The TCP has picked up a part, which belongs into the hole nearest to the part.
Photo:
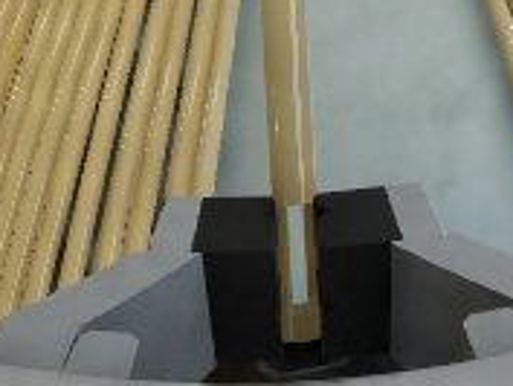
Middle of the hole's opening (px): (303, 350)
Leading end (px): (302, 336)
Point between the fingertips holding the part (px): (295, 231)
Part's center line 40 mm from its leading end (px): (286, 68)
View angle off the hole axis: 54°
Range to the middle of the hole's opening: 10.4 cm
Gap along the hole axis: 4.1 mm
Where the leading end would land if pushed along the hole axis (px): (305, 357)
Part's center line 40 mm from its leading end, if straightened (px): (261, 74)
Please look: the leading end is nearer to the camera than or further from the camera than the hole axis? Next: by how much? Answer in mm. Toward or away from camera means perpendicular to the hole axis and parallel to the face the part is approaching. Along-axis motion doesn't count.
Nearer, 1.9 mm
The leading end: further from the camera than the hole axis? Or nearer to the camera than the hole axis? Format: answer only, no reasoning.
Nearer
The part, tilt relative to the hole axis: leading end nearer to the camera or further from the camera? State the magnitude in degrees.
Nearer, 4°
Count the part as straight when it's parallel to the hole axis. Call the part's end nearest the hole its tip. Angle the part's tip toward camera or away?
away
